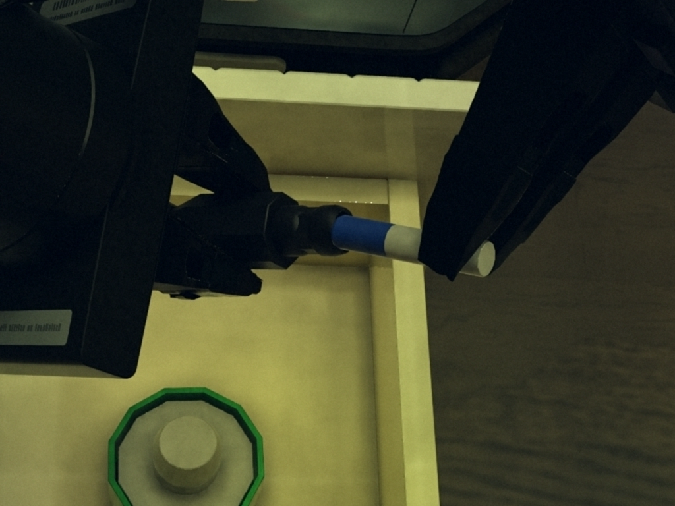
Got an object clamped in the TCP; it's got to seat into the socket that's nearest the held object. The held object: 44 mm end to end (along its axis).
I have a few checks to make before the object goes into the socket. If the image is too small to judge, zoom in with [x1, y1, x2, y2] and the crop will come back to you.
[290, 150, 450, 310]
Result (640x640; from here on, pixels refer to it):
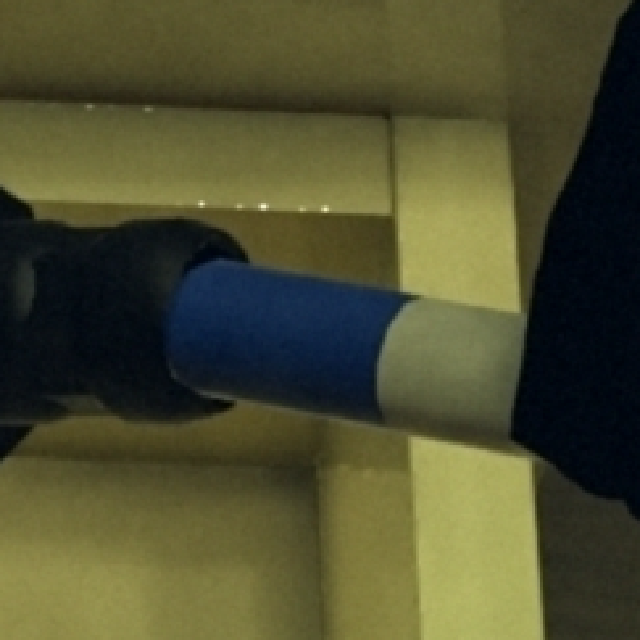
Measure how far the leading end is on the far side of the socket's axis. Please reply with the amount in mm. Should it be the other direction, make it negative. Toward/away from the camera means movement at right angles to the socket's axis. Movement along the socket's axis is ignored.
-7
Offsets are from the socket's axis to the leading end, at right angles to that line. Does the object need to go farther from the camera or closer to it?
Farther from the camera, by 7 mm.
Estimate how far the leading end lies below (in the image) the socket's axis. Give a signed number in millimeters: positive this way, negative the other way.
0
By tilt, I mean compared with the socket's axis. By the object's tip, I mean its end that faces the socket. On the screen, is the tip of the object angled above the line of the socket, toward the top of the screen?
Yes
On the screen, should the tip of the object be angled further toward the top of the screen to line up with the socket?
No
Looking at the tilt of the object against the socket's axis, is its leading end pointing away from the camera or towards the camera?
away
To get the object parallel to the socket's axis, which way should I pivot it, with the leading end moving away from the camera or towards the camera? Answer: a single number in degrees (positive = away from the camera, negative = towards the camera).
-4
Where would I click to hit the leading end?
[195, 323]
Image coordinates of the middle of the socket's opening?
[218, 322]
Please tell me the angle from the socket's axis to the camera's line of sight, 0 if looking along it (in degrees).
61°
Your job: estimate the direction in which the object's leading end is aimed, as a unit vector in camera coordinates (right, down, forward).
[-0.82, -0.17, 0.54]
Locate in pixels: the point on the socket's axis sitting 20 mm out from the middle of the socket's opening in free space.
[484, 321]
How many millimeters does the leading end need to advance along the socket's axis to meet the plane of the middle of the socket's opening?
2 mm
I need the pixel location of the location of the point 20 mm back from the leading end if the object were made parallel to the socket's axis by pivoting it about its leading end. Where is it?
[467, 322]
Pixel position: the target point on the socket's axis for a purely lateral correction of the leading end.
[248, 322]
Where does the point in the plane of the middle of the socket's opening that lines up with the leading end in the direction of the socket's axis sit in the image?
[164, 323]
